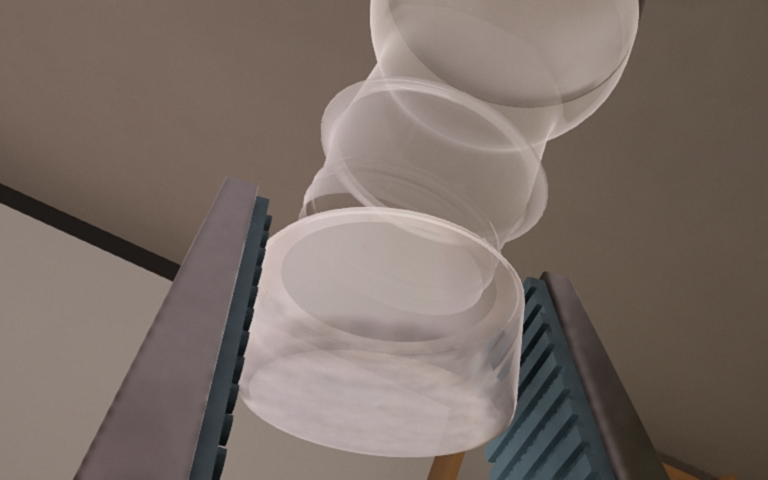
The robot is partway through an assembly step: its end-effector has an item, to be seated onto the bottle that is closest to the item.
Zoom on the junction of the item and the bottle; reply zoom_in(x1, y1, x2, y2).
zoom_in(170, 40, 610, 480)
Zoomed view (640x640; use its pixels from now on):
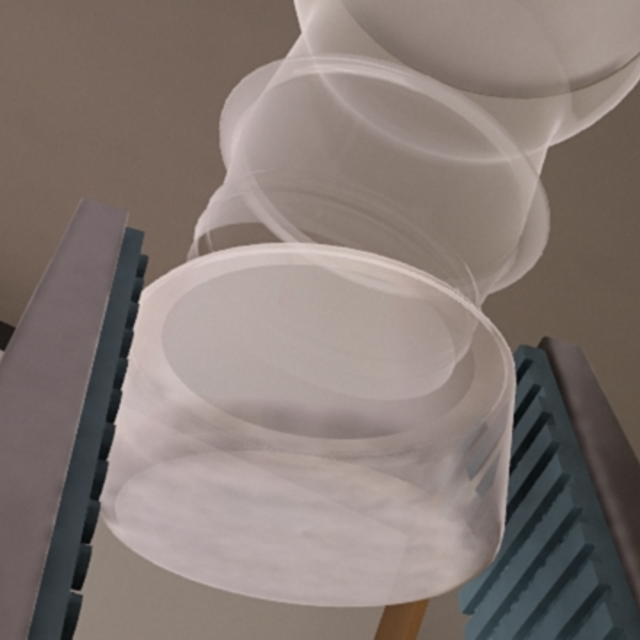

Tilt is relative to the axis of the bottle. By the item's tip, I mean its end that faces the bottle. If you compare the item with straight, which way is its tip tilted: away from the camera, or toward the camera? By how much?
Away from the camera, 7 degrees

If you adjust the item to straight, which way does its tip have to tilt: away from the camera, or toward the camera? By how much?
Toward the camera, 7 degrees

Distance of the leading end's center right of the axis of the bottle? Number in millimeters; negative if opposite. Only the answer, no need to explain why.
2

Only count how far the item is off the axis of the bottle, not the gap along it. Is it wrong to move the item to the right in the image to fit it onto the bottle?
Yes

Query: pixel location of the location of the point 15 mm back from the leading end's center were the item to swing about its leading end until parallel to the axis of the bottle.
[262, 484]

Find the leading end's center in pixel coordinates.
[316, 362]

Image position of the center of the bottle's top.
[327, 297]

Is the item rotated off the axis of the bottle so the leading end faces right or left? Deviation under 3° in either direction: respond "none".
Left

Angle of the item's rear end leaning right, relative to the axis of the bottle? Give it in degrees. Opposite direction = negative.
14

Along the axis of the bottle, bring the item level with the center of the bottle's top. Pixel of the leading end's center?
[342, 303]

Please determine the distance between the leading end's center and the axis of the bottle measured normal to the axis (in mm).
2
